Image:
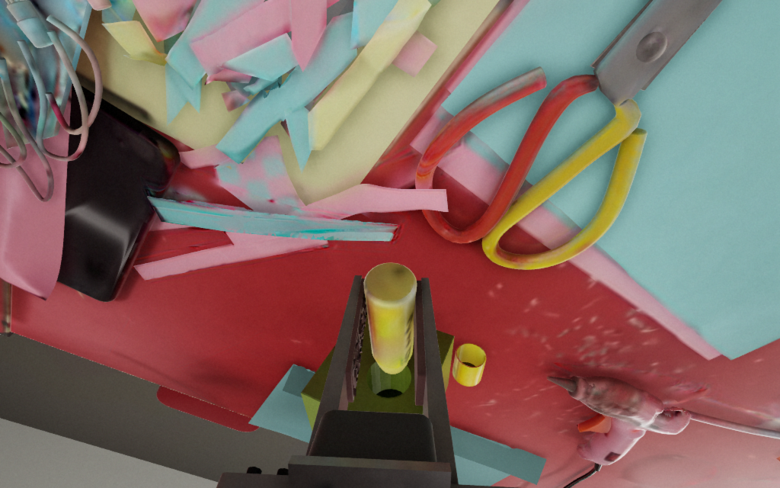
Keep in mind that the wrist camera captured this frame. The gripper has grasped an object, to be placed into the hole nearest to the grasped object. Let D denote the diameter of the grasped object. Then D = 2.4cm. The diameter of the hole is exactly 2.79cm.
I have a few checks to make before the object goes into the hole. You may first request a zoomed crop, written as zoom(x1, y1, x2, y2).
zoom(290, 210, 480, 400)
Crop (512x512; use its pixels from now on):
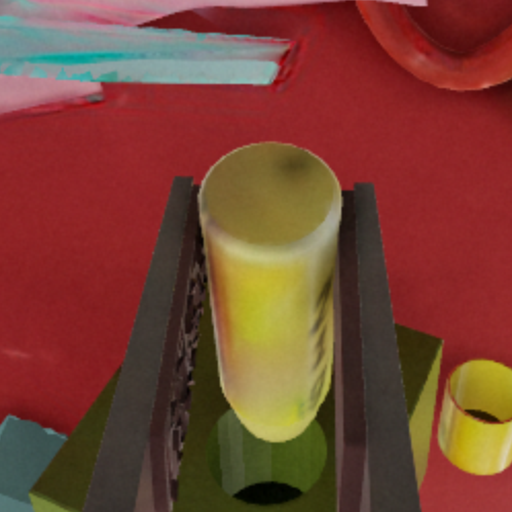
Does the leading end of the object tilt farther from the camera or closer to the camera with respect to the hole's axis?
Farther
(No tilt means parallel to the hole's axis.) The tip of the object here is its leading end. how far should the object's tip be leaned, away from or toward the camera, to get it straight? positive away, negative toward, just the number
-11.3°
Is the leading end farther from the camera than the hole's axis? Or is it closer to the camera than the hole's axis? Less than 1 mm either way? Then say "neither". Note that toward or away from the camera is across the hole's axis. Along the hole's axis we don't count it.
Farther
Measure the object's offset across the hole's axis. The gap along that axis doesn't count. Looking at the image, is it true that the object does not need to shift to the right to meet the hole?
Yes
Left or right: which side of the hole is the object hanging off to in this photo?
right
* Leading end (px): (276, 405)
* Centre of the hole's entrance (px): (266, 448)
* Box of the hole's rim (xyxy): [206, 397, 327, 505]
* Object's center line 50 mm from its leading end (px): (272, 292)
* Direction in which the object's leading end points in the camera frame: [0.02, 0.67, 0.74]
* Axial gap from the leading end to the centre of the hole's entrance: 10.1 mm
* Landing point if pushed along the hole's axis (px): (277, 431)
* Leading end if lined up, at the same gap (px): (265, 422)
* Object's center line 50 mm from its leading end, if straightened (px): (272, 252)
